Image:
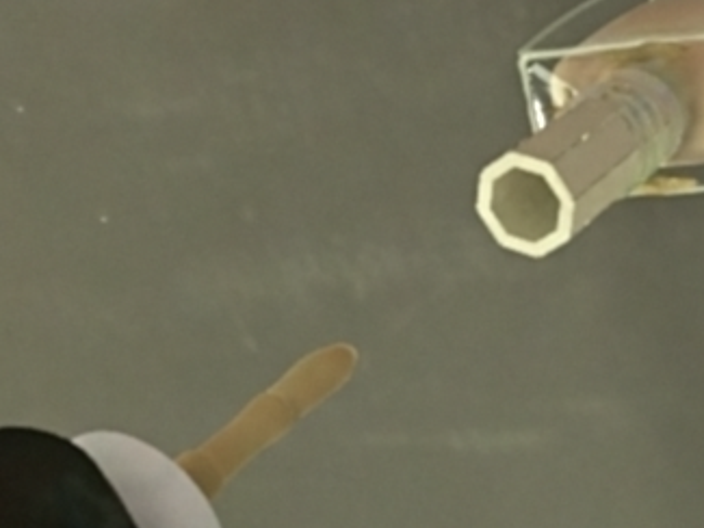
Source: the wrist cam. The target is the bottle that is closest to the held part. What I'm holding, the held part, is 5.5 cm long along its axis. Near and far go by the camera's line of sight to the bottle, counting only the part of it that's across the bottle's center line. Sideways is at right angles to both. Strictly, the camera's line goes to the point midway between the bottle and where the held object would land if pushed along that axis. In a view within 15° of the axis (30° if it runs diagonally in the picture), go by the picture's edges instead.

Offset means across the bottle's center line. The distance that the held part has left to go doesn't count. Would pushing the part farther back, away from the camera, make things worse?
No
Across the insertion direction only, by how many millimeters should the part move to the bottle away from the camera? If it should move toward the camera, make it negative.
+4.5 mm
